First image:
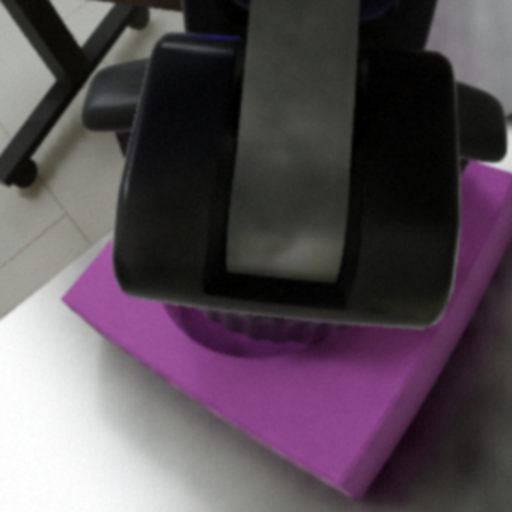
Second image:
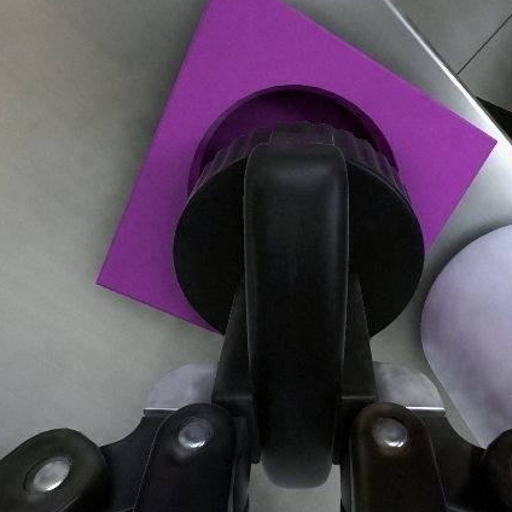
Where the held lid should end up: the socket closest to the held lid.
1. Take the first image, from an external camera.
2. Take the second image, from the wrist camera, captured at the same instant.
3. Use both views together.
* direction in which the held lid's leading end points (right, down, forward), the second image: [-0.01, -0.60, 0.80]
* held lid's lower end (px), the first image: [286, 224]
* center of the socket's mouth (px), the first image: [266, 245]
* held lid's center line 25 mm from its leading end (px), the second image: [299, 281]
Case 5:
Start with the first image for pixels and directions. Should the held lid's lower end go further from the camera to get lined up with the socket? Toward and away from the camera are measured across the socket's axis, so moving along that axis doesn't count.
yes
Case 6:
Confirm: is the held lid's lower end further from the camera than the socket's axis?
no
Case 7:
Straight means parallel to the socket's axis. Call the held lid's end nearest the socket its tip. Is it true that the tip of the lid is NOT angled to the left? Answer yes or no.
no
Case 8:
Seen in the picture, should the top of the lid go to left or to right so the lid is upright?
left
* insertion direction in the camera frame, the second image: [-0.09, -0.35, 0.93]
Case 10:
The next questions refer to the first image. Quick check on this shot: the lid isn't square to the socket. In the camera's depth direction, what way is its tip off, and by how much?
Away from the camera, 12°
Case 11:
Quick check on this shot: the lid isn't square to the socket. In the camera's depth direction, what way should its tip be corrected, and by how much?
Toward the camera, 12°
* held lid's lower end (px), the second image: [301, 232]
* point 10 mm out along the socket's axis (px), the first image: [257, 228]
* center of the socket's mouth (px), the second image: [296, 201]
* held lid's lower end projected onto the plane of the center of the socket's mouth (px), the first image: [294, 241]
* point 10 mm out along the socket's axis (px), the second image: [298, 207]
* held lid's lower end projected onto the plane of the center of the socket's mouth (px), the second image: [299, 225]
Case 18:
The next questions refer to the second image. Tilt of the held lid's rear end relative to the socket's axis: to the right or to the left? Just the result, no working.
left
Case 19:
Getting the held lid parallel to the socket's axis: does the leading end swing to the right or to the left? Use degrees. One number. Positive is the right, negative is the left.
-4
